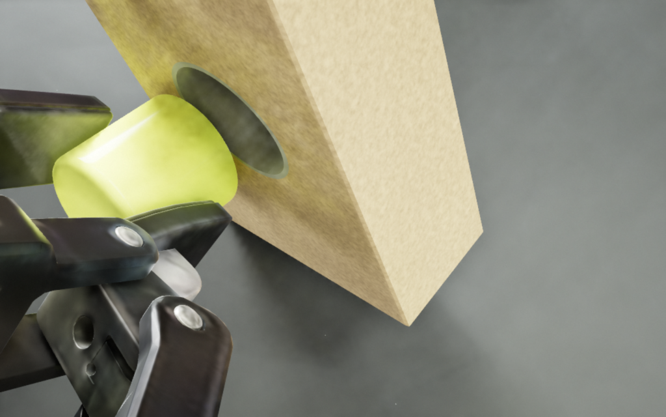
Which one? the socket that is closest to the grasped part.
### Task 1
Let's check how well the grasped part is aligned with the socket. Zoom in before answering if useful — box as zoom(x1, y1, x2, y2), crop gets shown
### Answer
zoom(90, 0, 390, 300)
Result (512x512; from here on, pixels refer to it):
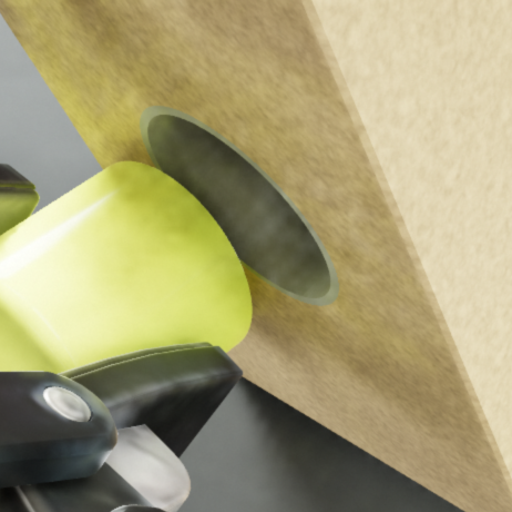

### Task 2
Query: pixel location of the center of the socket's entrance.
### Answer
x=238, y=210

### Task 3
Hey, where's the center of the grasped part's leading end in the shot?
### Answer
x=173, y=257

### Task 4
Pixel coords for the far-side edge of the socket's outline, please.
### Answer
x=213, y=234

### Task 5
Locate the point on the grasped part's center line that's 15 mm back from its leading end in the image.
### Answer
x=94, y=313

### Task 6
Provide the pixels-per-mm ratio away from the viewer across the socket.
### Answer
2.4

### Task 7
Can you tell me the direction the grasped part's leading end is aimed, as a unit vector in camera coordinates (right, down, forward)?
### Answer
[0.61, -0.55, 0.57]

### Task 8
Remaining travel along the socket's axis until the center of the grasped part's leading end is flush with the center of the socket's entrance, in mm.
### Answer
5.8 mm

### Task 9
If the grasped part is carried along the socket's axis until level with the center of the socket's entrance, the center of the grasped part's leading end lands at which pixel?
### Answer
x=201, y=229

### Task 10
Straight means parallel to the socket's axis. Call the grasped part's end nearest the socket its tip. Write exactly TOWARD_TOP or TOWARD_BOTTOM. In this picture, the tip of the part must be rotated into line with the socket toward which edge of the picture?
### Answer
TOWARD_TOP

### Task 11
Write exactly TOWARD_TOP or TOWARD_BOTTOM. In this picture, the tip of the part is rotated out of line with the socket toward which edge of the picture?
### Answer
TOWARD_BOTTOM

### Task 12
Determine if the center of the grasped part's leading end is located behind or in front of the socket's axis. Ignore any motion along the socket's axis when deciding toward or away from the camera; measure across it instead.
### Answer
Behind

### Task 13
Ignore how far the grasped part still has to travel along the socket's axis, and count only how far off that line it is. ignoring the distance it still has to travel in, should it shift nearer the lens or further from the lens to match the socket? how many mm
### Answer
nearer the lens, 18.2 mm

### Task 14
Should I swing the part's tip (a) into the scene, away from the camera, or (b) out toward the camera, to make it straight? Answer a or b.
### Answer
b
